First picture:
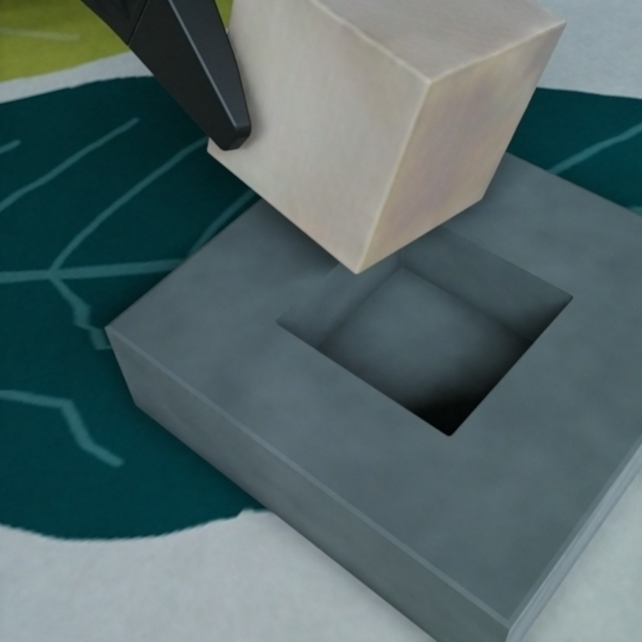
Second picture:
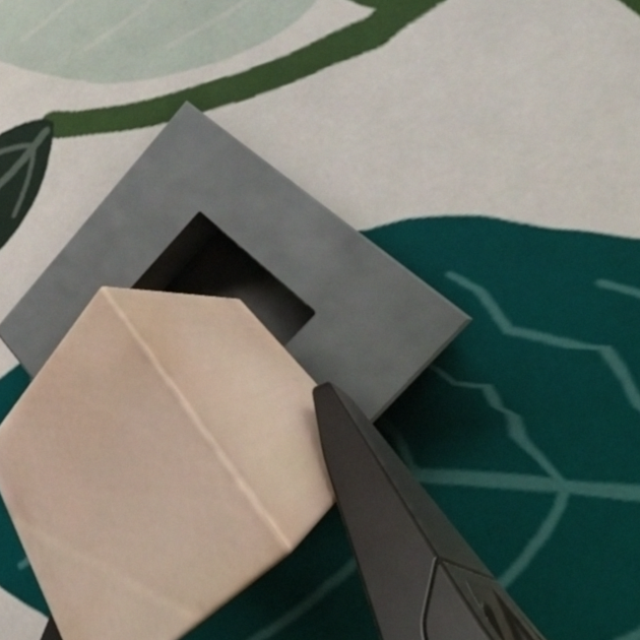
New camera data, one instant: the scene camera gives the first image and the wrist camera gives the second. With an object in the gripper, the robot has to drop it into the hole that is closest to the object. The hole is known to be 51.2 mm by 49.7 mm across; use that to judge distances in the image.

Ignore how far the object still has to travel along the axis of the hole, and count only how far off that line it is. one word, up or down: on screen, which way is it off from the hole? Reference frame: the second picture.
down
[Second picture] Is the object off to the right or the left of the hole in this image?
The right
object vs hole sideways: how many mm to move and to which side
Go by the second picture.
15 mm, left
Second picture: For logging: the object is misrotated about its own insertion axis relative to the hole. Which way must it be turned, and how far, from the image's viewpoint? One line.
counterclockwise 3 degrees
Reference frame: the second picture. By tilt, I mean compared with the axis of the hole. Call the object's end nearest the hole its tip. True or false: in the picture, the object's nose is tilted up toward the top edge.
True
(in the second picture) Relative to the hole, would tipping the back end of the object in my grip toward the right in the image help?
Yes
